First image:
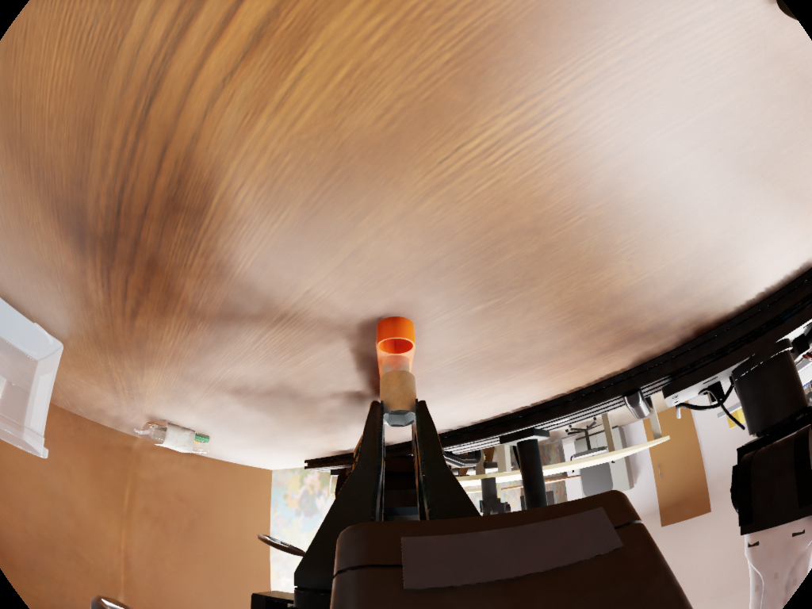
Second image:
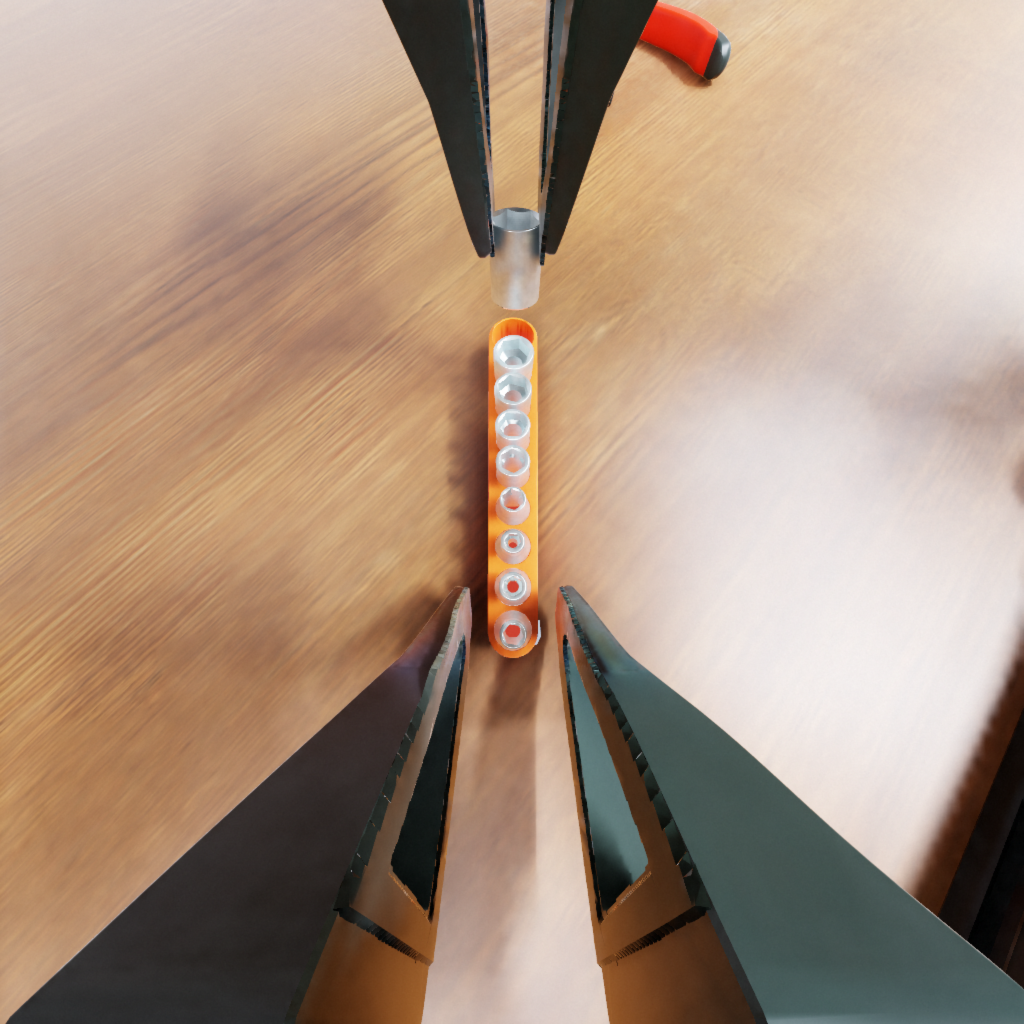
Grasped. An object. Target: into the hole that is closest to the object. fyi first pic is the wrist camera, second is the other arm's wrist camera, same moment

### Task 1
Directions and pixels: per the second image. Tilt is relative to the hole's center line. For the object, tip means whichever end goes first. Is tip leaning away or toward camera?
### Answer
toward
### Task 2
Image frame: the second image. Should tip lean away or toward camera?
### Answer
away
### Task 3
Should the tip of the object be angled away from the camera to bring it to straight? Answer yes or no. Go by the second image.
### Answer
yes
